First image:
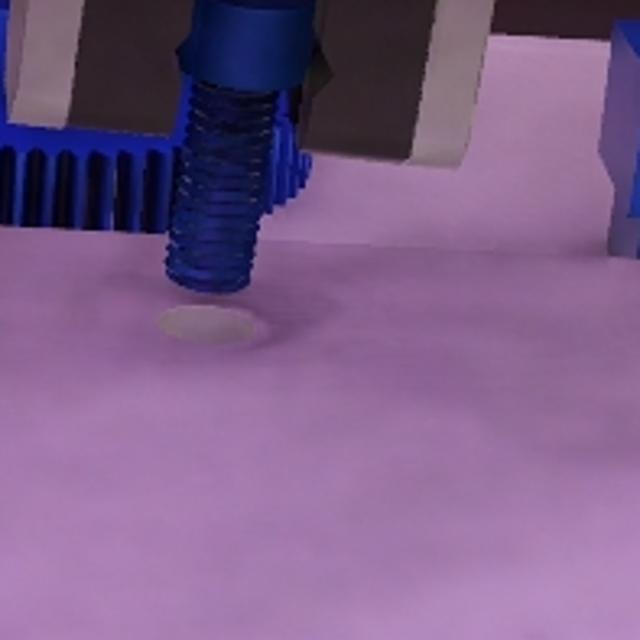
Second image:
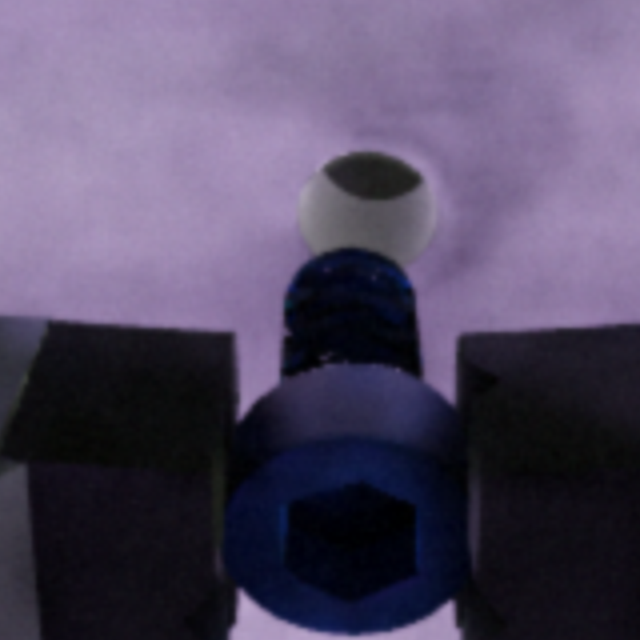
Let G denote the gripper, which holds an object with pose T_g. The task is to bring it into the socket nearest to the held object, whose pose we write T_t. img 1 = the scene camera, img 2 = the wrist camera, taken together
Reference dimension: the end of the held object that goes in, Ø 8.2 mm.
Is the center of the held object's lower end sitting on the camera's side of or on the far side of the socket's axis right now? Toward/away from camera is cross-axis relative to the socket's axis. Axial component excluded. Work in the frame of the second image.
far side
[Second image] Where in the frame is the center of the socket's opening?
(367, 215)
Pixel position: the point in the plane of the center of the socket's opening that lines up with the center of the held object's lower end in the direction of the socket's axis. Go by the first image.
(201, 337)
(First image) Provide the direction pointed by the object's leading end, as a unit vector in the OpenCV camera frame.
[-0.15, 0.88, 0.44]
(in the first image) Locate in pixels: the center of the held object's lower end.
(206, 276)
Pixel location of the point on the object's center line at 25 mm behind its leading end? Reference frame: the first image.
(244, 18)
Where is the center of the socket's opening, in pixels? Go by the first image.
(206, 323)
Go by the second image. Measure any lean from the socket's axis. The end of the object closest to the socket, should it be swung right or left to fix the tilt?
It should be swung right.
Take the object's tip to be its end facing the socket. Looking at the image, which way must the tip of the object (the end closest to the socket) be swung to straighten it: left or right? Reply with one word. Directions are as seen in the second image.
right
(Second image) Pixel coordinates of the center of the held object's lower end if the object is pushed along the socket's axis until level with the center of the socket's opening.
(355, 261)
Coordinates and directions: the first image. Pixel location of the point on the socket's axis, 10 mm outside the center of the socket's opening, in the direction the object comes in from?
(215, 223)
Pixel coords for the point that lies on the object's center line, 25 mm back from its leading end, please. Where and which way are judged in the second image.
(347, 517)
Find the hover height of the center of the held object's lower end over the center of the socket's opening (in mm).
6.1 mm
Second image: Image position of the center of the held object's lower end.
(350, 300)
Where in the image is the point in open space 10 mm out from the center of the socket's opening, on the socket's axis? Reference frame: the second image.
(359, 277)
